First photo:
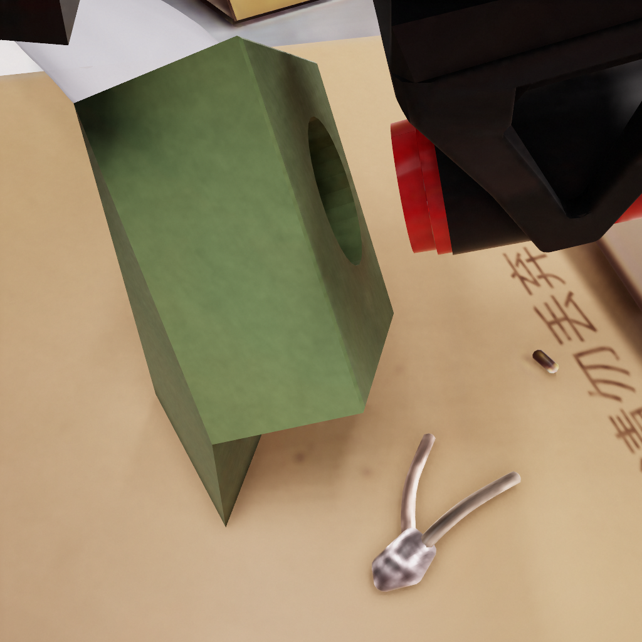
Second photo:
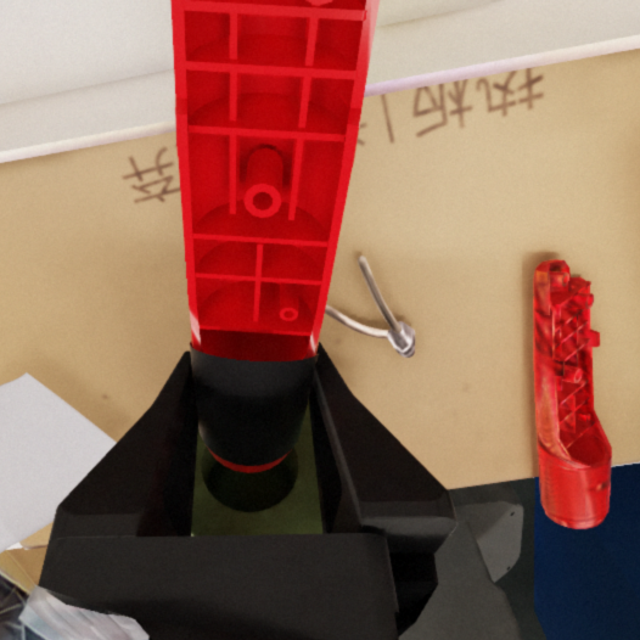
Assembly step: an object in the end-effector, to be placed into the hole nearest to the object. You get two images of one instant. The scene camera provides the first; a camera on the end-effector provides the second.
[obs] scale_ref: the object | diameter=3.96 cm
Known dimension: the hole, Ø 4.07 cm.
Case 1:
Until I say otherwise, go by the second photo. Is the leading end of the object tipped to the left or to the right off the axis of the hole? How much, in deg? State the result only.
Left, 2 degrees
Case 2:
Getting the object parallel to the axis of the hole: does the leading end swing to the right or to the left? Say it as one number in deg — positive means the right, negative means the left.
+2
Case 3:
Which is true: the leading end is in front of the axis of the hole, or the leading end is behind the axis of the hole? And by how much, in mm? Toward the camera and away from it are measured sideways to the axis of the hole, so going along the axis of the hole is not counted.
Behind, 6.4 mm
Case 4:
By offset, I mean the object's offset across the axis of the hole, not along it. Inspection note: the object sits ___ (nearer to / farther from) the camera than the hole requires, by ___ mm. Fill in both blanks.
Farther from, 6.4 mm
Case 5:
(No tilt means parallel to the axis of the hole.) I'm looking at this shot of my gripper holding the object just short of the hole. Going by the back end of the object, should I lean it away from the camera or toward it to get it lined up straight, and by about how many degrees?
Toward the camera, 6°
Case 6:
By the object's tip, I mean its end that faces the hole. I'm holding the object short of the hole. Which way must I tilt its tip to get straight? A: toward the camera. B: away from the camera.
B
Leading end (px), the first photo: (403, 189)
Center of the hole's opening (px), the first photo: (337, 192)
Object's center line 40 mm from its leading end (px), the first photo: (558, 156)
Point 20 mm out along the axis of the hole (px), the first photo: (409, 169)
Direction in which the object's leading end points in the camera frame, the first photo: [-0.96, 0.16, 0.22]
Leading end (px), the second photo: (249, 433)
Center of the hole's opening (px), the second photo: (249, 464)
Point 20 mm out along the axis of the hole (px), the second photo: (249, 444)
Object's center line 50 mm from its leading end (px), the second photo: (254, 349)
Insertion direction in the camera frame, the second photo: [0.00, 0.51, 0.86]
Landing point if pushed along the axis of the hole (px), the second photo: (249, 449)
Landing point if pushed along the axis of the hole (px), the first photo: (345, 207)
